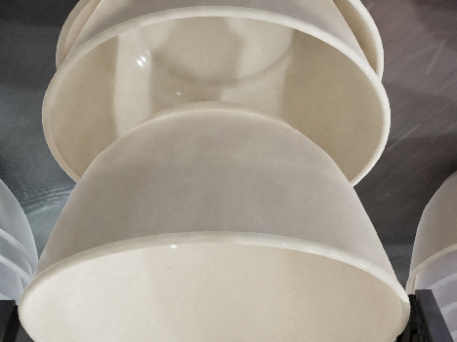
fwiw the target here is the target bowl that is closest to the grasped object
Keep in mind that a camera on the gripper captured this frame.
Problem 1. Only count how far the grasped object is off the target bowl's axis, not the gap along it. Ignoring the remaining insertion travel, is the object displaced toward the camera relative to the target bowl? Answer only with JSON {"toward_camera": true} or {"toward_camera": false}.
{"toward_camera": false}

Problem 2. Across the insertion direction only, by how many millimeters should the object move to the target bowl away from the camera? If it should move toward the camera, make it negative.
-6 mm

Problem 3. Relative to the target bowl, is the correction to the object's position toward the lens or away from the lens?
Toward the lens

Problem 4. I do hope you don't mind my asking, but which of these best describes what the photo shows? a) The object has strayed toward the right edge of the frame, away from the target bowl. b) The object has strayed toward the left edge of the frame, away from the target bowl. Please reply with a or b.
b

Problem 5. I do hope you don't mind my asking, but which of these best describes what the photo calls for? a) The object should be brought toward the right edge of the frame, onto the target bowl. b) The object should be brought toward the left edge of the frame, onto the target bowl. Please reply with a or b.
a
